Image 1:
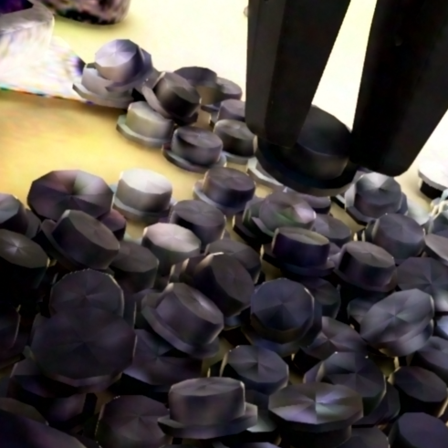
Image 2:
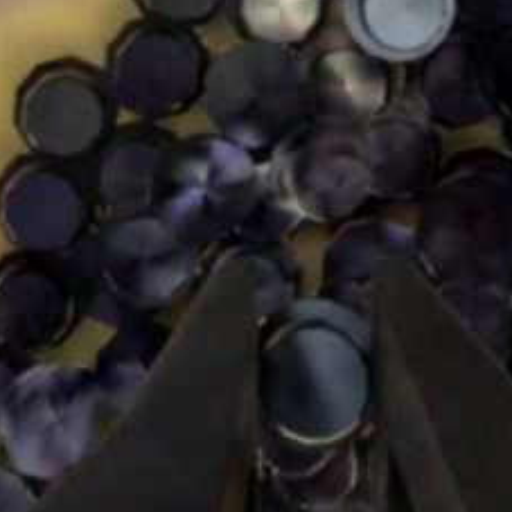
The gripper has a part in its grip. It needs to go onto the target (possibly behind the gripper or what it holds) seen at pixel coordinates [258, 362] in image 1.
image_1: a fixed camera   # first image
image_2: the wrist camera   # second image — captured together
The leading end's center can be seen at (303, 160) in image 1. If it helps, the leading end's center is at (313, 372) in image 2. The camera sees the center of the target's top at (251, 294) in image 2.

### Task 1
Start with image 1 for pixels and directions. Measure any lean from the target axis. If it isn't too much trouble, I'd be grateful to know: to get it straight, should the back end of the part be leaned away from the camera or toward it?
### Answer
Away
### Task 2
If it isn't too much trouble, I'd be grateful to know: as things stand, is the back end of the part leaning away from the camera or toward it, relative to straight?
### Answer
Toward
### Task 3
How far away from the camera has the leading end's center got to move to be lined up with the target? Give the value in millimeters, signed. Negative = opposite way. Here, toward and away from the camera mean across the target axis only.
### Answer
6.3
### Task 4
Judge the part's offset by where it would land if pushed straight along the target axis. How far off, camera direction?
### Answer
6.3 mm too close to the camera.
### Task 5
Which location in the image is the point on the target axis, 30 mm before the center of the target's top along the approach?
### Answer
(317, 183)
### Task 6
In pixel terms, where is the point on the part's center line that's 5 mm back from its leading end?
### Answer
(318, 129)
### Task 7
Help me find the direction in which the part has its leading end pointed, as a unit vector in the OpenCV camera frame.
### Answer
[-0.41, 0.66, 0.63]
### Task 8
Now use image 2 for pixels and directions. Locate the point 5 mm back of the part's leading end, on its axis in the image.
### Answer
(315, 383)
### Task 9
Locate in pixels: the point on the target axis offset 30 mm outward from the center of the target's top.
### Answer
(265, 406)
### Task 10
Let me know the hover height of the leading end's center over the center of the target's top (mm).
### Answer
35.2
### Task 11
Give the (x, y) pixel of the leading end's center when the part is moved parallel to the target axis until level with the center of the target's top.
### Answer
(286, 248)
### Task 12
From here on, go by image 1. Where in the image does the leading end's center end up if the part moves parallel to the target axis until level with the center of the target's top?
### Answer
(232, 381)
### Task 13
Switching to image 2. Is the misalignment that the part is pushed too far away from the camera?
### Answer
No
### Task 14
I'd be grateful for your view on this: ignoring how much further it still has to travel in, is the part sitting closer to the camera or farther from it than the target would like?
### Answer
closer
